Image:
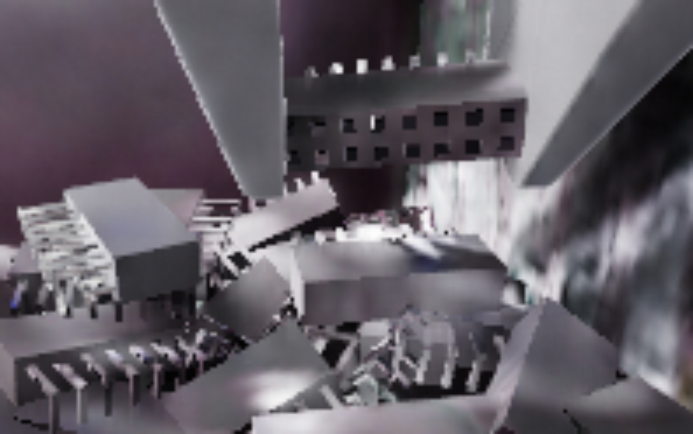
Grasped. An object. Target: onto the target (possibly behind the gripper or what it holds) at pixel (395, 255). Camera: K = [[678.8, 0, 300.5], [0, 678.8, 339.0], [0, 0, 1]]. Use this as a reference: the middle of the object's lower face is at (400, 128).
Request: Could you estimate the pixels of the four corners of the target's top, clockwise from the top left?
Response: (289, 244), (477, 232), (509, 267), (302, 283)
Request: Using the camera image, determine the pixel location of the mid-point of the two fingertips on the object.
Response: (388, 153)
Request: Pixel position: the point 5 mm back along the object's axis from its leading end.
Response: (397, 74)
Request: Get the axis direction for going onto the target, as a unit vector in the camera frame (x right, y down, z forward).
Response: [0.00, 0.84, 0.54]
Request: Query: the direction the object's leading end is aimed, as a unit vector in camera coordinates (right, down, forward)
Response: [0.15, 0.74, 0.65]
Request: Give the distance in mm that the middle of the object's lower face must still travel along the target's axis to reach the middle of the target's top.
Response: 12.9 mm
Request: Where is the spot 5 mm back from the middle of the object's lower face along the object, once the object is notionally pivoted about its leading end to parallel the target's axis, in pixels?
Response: (404, 71)
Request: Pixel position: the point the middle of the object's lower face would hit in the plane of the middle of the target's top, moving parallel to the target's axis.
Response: (390, 255)
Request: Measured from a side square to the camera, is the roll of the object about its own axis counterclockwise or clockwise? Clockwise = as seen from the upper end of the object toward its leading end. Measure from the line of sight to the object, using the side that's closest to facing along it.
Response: Clockwise
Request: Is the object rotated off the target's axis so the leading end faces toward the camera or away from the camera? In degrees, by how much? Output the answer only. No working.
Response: 10 degrees away
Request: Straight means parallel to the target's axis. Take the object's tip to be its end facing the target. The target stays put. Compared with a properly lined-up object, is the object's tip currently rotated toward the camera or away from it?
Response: The tip is rotated 10° away from the camera.
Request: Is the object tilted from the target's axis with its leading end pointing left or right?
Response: Right
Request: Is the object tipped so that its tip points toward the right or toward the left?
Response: Its tip points toward the right.
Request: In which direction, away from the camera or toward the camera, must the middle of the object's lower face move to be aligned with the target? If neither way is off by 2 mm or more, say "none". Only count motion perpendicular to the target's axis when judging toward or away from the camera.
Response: none
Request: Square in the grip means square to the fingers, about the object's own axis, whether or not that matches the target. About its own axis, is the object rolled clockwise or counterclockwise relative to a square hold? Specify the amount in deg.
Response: 12 degrees clockwise
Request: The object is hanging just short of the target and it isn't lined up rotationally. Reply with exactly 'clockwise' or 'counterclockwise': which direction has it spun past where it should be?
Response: clockwise
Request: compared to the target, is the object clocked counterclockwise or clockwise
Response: clockwise
